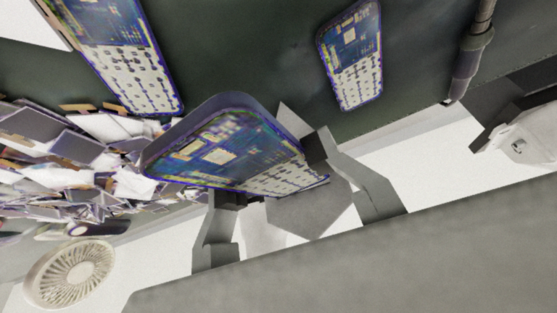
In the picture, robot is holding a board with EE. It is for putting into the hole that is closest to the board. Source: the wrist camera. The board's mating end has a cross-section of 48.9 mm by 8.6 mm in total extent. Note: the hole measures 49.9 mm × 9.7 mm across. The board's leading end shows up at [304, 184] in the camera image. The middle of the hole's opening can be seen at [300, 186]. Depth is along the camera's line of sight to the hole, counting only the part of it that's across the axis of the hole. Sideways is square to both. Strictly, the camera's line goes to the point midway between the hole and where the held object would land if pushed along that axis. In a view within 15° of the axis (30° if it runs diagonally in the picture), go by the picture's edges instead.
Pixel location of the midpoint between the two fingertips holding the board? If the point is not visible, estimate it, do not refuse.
[266, 160]

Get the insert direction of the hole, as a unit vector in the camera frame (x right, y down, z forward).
[0.48, 0.35, 0.81]

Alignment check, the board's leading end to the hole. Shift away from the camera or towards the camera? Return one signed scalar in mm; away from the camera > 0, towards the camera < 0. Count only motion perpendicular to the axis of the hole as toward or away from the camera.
+2.5

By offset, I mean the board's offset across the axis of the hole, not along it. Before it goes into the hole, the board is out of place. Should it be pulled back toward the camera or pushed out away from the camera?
Pushed out

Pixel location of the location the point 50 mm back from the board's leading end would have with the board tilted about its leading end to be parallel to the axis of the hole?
[274, 166]

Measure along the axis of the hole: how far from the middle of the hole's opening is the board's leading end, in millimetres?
1.8 mm

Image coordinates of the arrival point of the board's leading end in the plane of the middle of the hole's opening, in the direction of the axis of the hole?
[304, 184]

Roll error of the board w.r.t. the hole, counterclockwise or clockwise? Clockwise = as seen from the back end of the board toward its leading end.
counterclockwise

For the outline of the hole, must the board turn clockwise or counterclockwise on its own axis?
clockwise

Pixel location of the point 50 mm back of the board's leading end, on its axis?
[276, 172]

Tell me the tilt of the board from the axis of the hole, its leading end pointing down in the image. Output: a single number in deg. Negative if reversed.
-3.2

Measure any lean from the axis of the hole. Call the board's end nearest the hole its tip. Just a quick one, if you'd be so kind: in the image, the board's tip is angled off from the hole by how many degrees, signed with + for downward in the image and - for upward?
-3.2°

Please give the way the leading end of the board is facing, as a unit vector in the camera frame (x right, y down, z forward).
[0.46, 0.28, 0.84]

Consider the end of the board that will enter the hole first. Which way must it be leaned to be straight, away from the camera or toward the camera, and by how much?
Toward the camera, 3.4°
